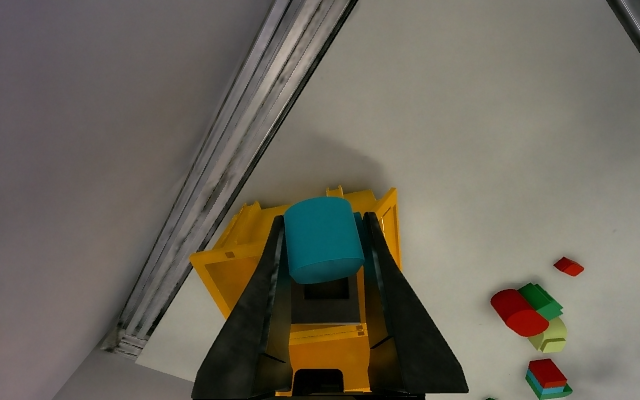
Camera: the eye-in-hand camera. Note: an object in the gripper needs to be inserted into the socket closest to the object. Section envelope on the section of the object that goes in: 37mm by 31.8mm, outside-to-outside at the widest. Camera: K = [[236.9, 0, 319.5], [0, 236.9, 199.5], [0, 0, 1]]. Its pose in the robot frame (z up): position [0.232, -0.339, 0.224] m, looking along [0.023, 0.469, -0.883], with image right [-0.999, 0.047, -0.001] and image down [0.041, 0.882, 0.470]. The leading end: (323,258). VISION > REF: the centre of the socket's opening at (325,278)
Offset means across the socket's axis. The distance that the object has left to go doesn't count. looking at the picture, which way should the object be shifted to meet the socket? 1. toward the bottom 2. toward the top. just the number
2
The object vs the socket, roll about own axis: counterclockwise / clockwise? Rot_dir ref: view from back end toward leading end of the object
counterclockwise
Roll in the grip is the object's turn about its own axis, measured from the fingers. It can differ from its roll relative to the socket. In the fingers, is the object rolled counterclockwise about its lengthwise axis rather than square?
yes
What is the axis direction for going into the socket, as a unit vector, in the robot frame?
[0.00, 0.86, -0.51]
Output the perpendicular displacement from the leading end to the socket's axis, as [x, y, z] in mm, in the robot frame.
[-0.1, -0.9, -1.6]
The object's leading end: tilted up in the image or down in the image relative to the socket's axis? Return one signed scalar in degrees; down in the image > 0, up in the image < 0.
-5
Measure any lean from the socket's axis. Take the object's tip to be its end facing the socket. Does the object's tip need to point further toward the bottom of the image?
Yes
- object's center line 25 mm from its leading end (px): (323,249)
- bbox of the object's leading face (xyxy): [309, 235, 338, 283]
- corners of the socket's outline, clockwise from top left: (303,259), (346,258), (349,298), (302,299)
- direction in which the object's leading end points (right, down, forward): [0.03, 0.45, 0.89]
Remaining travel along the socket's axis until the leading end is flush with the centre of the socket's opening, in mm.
Unclear when looking along the axis: probably 46 to 71 mm. A look from the side would help.
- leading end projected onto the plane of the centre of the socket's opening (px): (325,280)
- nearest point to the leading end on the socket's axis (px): (323,255)
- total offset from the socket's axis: 2 mm
